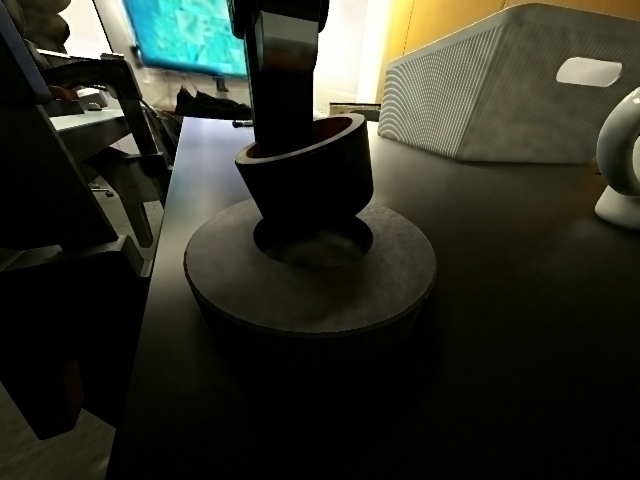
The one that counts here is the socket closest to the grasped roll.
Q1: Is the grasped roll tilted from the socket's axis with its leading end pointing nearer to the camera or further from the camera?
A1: further
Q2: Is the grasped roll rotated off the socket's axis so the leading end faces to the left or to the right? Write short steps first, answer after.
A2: Leading end at (316, 198)
20 mm back along its center line: (302, 151)
If it were straight, that would be at (318, 148)
The difference has a component of 16.4 px to the left
At about 2.71 px/mm, that's 16.4 / 2.71 = 6.1 mm
Its top leans asin(6.1 / 20) = 18° that way, so its leading end points to the right
=> right
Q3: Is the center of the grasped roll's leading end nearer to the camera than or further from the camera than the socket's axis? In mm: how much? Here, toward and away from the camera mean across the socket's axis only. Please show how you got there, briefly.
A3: Leading end at (316, 198), socket at (314, 229)
Gap along the axis ≈ 9.3 mm
Pushed straight in, it lands at (316, 218)
Its miss has a component of 10.9 px further from the camera
Scale that way ≈ 1.11 px/mm
Offset = 10.9 / 1.11 = 9.8 mm
=> 9.8 mm further
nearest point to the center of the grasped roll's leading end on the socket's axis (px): (314, 208)
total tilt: 19°
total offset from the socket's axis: 9.9 mm
